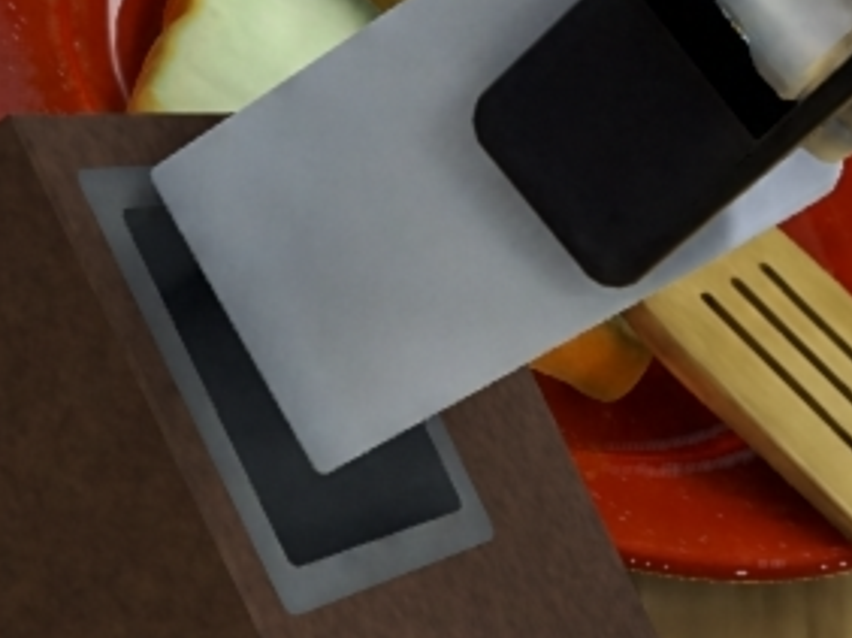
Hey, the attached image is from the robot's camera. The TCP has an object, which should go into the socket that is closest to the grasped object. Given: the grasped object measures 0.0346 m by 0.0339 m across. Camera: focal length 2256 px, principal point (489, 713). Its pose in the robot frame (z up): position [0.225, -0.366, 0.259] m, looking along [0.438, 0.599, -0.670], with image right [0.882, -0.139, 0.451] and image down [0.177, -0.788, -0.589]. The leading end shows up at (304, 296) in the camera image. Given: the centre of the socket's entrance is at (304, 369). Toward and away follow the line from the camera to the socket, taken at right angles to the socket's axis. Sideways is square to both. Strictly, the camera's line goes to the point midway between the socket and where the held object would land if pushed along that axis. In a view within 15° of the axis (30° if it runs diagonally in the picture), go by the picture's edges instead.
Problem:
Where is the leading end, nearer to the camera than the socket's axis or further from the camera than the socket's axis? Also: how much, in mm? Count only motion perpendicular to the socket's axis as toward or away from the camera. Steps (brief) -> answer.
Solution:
Leading end at (304, 296), socket at (304, 369)
Gap along the axis ≈ 2.0 mm
Pushed straight in, it lands at (290, 304)
Its miss has a component of 21.6 px further from the camera
Scale that way ≈ 4.6 px/mm
Offset = 21.6 / 4.6 = 4.7 mm
So: Further, 4.7 mm
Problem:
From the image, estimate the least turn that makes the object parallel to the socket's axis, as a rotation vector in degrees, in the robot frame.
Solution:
[0, 0, 0]
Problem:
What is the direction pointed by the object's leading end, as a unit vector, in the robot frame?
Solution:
[-0.42, 0.11, -0.90]
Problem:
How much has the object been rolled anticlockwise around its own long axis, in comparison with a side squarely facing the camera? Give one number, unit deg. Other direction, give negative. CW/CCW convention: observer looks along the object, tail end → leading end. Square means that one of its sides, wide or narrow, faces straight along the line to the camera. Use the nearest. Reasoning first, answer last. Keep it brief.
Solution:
Across its leading end, its midline runs from (223, 150) to (384, 439)
Square to the camera, that would run from (218, 151) to (388, 436)
So it's rolled about 4° clockwise
So: -4
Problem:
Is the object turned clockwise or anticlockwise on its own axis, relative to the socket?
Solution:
Anticlockwise
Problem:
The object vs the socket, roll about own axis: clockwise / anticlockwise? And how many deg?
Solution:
Anticlockwise, 7°
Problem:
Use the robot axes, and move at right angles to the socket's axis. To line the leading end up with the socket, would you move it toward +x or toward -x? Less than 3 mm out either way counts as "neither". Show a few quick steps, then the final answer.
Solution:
Move toward the bottom of the picture ≈ 6.5 mm, along [0.67, -0.63, -0.39]
Move further from the camera ≈ -4.7 mm, along [0.61, 0.77, -0.18]
x: 6.5 × 0.67 + -4.7 × 0.61 = 1.5 mm
So: neither
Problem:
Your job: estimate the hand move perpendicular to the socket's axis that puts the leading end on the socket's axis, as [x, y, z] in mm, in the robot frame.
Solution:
[1.5, -7.7, -1.7]
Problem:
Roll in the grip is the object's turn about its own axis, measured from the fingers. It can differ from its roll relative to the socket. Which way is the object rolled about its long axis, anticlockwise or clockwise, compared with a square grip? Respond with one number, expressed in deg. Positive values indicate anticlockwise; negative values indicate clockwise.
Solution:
-2
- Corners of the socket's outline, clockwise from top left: (118, 208), (314, 194), (464, 508), (292, 569)
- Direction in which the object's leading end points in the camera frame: [-0.79, 0.37, 0.48]
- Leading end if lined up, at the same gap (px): (318, 361)
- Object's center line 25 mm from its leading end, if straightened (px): (490, 183)
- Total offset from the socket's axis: 8.0 mm
